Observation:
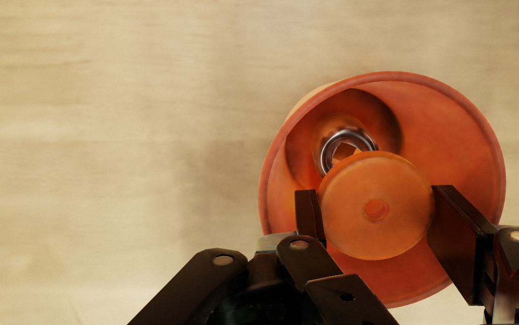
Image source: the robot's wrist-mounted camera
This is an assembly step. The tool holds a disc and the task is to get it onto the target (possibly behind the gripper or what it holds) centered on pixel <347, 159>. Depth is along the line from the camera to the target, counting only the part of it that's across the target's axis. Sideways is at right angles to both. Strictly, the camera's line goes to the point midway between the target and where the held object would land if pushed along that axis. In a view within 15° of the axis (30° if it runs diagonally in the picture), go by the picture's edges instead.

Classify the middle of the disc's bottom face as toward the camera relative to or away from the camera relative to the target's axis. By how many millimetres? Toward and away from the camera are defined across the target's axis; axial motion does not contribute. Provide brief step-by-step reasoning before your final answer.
Leading end at (371, 201), target at (347, 159)
Gap along the axis ≈ 42.4 mm
Pushed straight on, it lands at (352, 168)
Its miss has a component of 10.2 px away from the camera
Scale that way ≈ 2.31 px/mm
Offset = 10.2 / 2.31 = 4.4 mm
So: 4.4 mm away
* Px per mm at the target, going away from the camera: 2.3
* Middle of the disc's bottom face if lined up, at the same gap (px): (365, 190)
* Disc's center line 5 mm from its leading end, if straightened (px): (374, 206)
